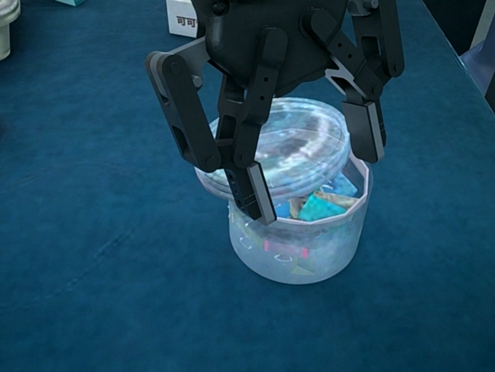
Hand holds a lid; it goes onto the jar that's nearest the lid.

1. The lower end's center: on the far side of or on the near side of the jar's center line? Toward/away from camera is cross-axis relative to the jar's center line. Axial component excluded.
Near side
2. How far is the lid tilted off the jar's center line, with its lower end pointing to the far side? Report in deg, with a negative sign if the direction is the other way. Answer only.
-6
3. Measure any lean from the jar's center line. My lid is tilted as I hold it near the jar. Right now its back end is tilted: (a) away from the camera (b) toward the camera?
a
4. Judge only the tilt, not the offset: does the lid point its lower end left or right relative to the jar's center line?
Right
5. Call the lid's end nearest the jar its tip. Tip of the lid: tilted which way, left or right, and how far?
12° to the right
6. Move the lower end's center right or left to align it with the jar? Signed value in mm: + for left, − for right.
-19
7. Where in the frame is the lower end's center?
[271, 153]
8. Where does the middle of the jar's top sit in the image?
[299, 171]
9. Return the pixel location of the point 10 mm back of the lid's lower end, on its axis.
[269, 140]
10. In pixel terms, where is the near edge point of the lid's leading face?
[263, 203]
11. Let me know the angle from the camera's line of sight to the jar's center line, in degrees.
47°
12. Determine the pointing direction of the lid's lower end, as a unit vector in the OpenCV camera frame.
[0.20, 0.78, 0.60]
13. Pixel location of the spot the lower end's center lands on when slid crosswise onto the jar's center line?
[301, 152]
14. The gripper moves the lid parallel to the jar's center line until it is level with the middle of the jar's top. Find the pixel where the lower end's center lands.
[270, 171]
